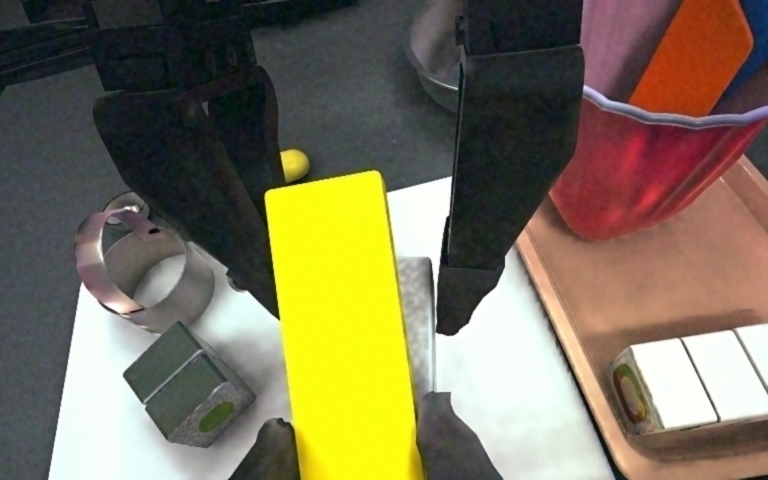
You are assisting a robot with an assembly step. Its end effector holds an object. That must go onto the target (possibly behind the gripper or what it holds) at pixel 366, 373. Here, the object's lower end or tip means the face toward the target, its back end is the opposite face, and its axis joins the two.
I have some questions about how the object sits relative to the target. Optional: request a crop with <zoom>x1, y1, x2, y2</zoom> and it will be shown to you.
<zoom>170, 30, 620, 480</zoom>
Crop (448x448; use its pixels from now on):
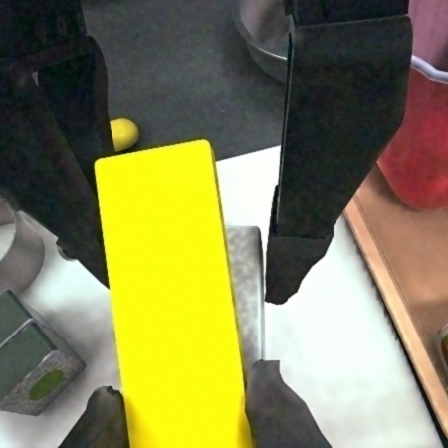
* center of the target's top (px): (195, 341)
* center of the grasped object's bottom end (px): (183, 320)
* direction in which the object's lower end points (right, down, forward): [0.10, 0.07, 0.99]
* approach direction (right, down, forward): [0.14, 0.49, 0.86]
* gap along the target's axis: 2.08 cm
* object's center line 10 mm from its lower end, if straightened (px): (174, 306)
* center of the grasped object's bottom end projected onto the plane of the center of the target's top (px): (198, 341)
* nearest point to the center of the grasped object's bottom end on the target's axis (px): (179, 319)
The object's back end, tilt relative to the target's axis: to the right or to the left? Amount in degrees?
right, 1°
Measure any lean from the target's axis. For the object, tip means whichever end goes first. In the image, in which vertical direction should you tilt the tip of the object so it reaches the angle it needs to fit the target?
Down
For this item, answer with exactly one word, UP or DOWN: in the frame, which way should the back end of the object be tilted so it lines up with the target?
UP
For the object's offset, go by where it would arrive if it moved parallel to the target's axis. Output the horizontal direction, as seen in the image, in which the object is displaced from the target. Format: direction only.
right
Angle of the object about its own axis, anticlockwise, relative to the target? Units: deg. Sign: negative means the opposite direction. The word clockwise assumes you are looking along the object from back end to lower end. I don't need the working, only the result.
9
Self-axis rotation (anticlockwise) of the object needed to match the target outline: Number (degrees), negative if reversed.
-9
